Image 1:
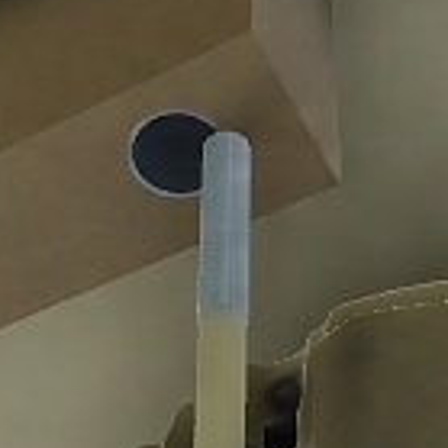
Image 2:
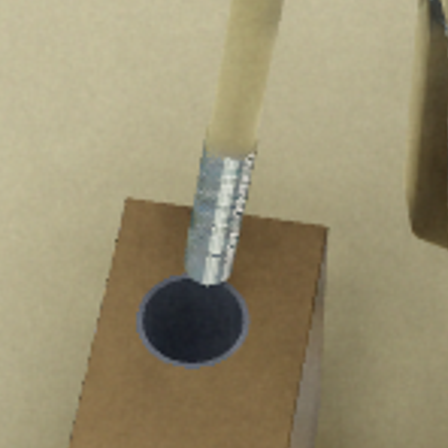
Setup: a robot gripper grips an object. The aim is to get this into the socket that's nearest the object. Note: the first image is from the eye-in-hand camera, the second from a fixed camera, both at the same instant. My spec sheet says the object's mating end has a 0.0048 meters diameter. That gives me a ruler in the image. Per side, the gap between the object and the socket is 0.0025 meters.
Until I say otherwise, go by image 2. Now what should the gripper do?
Swing the object's back end 6° to the left and 4° further from the camera, pivoting on its leading end. Shift the object 5 mm nearer to the camera. Then slide it straight in.
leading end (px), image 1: [226, 145]
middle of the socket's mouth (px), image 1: [178, 154]
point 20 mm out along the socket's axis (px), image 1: [168, 275]
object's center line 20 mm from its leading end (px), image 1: [223, 287]
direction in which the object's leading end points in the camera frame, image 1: [0.02, -0.79, 0.61]
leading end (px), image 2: [207, 266]
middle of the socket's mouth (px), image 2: [193, 320]
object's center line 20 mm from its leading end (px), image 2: [227, 161]
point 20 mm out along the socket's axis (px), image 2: [188, 204]
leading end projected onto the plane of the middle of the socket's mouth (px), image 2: [208, 274]
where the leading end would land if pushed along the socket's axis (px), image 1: [227, 137]
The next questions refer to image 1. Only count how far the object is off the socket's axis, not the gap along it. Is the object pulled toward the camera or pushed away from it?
pulled
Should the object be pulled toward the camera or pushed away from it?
pushed
